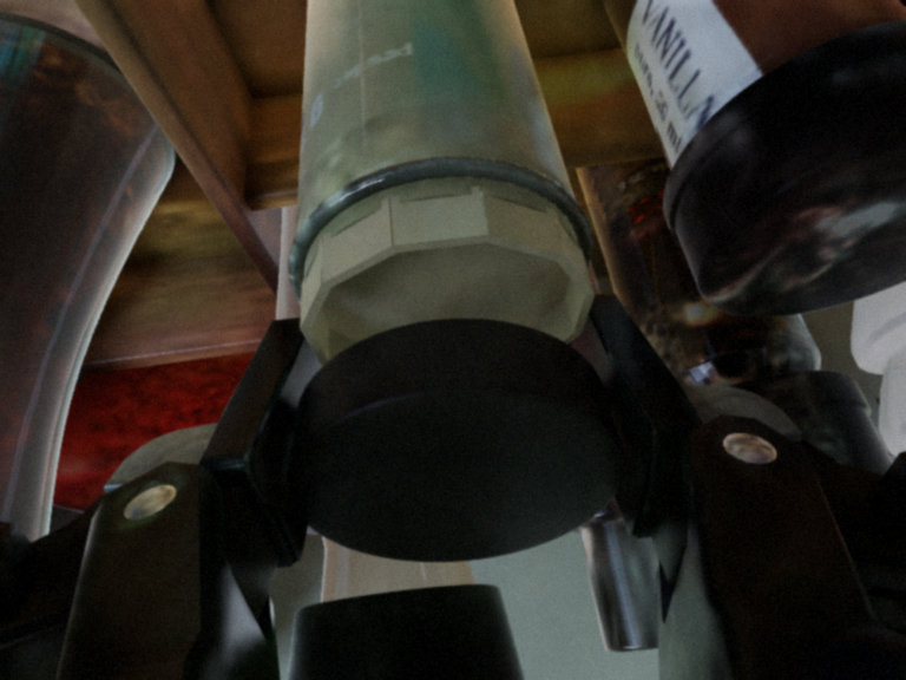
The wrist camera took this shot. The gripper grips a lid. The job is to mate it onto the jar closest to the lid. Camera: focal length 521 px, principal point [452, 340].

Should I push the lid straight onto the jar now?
Not yet. Swing the lid's tail end 15.1° farther from the camera, pivoting on its leading end. Move the lid 0.14 cm right and 1.28 cm closer to the camera. Then push it straight on.
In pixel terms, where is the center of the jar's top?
[449, 331]
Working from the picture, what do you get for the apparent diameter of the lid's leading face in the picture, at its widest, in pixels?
309 px
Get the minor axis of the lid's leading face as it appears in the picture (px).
184 px
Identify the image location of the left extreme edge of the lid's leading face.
[301, 443]
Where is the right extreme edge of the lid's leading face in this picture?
[604, 414]
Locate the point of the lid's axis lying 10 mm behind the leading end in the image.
[456, 484]
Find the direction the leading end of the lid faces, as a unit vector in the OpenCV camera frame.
[-0.06, -0.71, 0.70]
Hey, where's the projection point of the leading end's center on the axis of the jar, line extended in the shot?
[458, 397]
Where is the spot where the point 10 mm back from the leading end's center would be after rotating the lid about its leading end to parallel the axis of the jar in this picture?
[459, 490]
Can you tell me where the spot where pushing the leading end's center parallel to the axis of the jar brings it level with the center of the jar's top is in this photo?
[446, 369]
